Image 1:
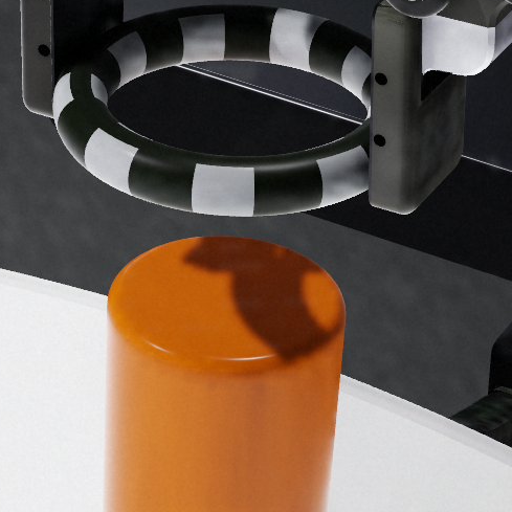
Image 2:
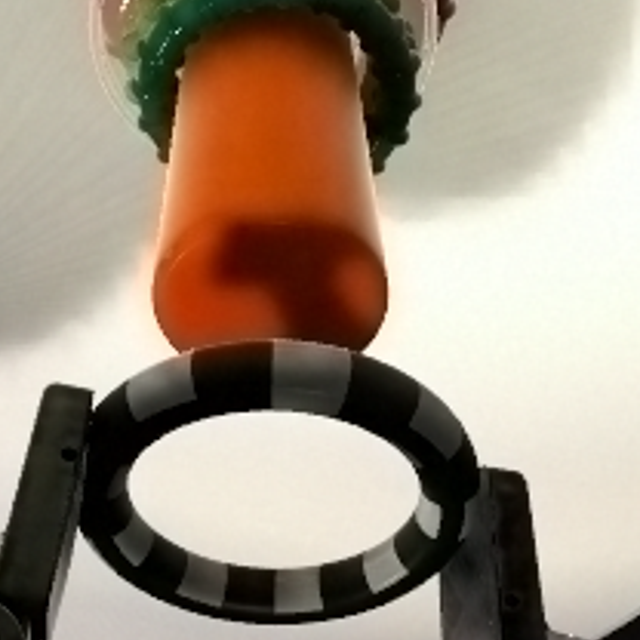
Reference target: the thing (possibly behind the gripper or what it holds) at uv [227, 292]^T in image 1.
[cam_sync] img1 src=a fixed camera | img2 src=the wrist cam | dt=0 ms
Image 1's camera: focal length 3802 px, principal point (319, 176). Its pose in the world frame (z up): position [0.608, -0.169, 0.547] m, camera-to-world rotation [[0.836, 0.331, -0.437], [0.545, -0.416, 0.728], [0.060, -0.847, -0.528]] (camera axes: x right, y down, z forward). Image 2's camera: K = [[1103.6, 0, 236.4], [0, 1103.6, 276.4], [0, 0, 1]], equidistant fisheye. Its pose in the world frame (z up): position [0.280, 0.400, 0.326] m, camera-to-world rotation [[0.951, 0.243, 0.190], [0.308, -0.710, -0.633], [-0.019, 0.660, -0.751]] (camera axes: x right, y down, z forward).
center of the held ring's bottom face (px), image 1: (236, 132)
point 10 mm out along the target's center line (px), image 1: (229, 242)
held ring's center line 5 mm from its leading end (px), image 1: (237, 105)
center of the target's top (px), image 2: (270, 313)
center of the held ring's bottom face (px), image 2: (274, 473)
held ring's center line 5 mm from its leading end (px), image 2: (273, 500)
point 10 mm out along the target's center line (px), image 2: (270, 355)
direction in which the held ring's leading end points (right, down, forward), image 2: [0.04, -0.64, 0.76]
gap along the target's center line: 32.8 mm
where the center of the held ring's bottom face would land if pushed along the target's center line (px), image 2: (273, 321)
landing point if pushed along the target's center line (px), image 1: (227, 298)
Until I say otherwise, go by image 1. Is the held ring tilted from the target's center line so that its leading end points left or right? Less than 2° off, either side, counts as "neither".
neither
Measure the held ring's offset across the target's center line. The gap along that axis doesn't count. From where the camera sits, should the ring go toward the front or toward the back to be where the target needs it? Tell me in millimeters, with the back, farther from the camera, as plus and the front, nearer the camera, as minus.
+2.0 mm
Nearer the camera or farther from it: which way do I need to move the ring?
Farther from it.
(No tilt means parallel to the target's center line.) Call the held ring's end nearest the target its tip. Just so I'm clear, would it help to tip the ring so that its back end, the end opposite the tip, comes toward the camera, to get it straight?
Yes
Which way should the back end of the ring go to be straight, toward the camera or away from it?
Toward the camera, by 1.6°.
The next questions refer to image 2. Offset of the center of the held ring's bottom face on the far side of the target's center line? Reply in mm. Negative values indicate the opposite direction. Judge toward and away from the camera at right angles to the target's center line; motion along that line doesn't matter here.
+1.9
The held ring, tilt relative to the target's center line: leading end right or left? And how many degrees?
right, 1.3°
